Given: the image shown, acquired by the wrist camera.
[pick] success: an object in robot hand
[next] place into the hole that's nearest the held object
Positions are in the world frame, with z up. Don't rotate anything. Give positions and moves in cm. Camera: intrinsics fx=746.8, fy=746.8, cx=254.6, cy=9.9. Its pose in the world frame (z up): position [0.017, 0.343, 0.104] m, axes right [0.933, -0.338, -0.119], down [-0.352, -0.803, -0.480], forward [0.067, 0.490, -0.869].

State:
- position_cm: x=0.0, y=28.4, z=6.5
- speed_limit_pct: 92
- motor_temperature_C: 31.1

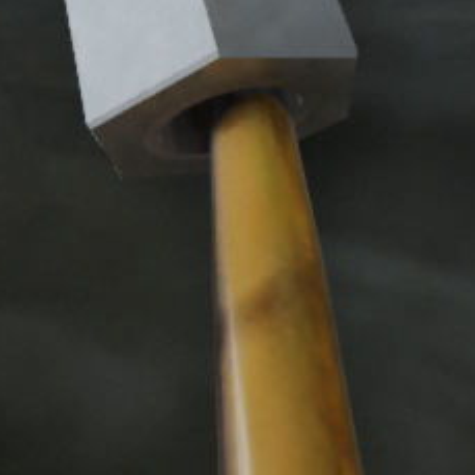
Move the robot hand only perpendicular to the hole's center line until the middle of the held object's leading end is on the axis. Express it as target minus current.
x=-0.2, y=0.0, z=-0.4
